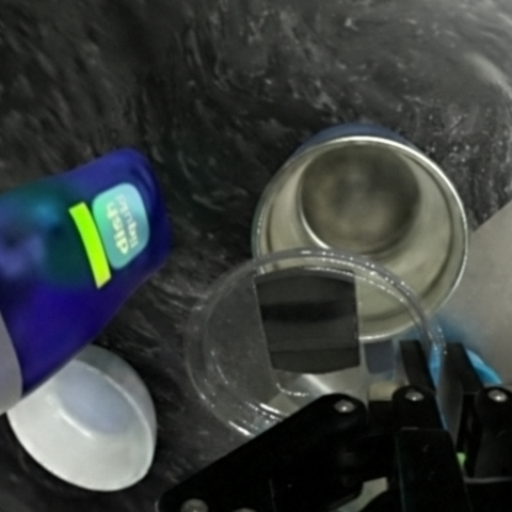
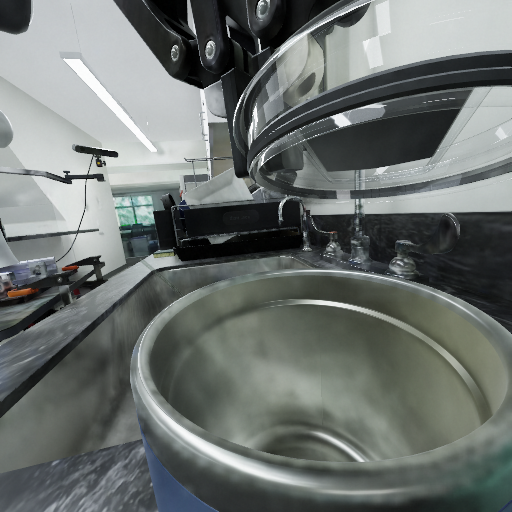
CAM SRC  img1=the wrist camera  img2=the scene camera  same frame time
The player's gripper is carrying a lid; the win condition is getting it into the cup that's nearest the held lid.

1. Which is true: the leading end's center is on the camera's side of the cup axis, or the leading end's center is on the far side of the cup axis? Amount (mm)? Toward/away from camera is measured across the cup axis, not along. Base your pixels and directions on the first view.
far side, 26.6 mm
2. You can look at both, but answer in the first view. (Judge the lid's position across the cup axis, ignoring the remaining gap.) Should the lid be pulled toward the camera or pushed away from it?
pulled
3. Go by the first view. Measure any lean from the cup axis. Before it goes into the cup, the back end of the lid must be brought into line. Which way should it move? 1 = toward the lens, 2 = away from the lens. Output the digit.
1
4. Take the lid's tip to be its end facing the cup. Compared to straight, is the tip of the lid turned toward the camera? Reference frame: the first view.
Yes
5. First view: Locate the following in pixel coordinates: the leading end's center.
[315, 343]
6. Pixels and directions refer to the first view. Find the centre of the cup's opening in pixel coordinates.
[361, 246]
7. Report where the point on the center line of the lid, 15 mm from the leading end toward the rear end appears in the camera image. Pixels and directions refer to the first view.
[313, 371]
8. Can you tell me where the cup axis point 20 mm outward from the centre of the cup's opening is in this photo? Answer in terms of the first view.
[362, 262]
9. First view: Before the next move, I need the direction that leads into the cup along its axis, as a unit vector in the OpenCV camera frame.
[0.01, -0.47, 0.88]
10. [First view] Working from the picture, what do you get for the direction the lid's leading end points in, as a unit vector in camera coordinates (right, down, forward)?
[0.03, -0.62, 0.79]
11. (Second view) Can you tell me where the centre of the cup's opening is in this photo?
[299, 306]
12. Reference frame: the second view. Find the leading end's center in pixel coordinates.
[373, 181]
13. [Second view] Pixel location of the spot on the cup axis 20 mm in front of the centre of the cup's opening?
[295, 239]
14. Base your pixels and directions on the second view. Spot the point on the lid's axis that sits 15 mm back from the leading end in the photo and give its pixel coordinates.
[375, 133]
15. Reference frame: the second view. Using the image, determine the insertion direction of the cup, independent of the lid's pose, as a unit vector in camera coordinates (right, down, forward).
[0.09, 0.98, 0.19]
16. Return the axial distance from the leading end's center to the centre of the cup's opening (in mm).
34.9 mm
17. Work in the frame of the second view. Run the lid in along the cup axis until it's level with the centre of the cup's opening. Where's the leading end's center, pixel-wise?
[372, 284]
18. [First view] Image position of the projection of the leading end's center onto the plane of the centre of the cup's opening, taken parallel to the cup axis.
[320, 304]
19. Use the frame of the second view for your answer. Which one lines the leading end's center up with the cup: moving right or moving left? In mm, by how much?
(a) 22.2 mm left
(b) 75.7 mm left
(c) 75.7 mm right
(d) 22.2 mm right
a
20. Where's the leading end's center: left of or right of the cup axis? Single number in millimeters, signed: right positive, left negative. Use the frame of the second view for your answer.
22.2
